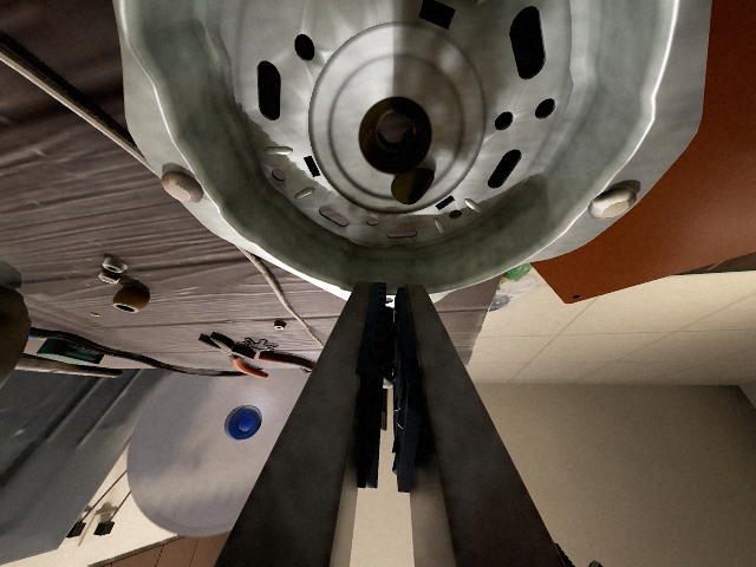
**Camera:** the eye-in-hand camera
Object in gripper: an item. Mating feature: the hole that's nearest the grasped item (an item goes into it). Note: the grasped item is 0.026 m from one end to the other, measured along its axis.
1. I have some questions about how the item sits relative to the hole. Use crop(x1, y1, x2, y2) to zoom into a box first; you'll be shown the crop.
crop(300, 270, 440, 410)
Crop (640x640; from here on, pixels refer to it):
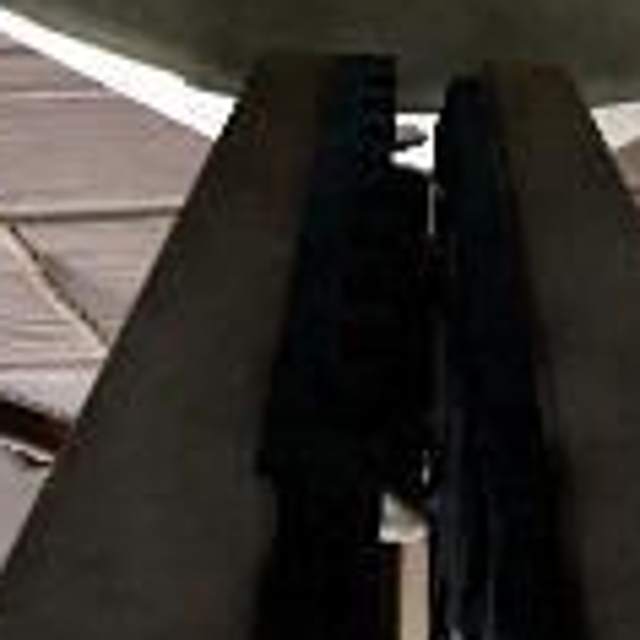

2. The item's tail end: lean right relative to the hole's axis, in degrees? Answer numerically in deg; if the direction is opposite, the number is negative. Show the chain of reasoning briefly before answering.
Leading end at (404, 170)
20 mm back along its center line: (393, 437)
If it were straight, that would be at (397, 434)
The difference has a component of 3.1 px left
At about 14.91 px/mm, that's 3.1 / 14.91 = 0.2 mm
Its tail end leans asin(0.2 / 20) = 1° that way, so its leading end points right
Answer: -1

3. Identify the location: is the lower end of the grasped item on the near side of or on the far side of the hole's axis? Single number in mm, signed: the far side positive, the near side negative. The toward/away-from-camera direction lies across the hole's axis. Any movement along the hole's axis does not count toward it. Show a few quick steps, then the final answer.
Leading end at (404, 170), hole at (399, 137)
Gap along the axis ≈ 4.7 mm
Pushed straight in, it lands at (406, 118)
Its miss has a component of 18.7 px to the near side
Scale that way ≈ 6.33 px/mm
Offset = 18.7 / 6.33 = 3.0 mm
Answer: -3.0

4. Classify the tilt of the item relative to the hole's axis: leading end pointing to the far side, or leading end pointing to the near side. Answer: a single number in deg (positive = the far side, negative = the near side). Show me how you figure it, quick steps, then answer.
Leading end at (404, 170)
20 mm back along its center line: (393, 437)
If it were straight, that would be at (397, 434)
The difference has a component of 2.9 px to the far side
At about 4.13 px/mm, that's 2.9 / 4.13 = 0.7 mm
Its tail end leans asin(0.7 / 20) = 2° that way, so its leading end points to the near side
Answer: -2
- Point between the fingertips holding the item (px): (404, 222)
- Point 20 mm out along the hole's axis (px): (391, 379)
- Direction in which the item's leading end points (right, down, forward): [0.06, -0.85, 0.53]
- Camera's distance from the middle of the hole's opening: 9.0 cm
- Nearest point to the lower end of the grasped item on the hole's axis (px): (397, 187)
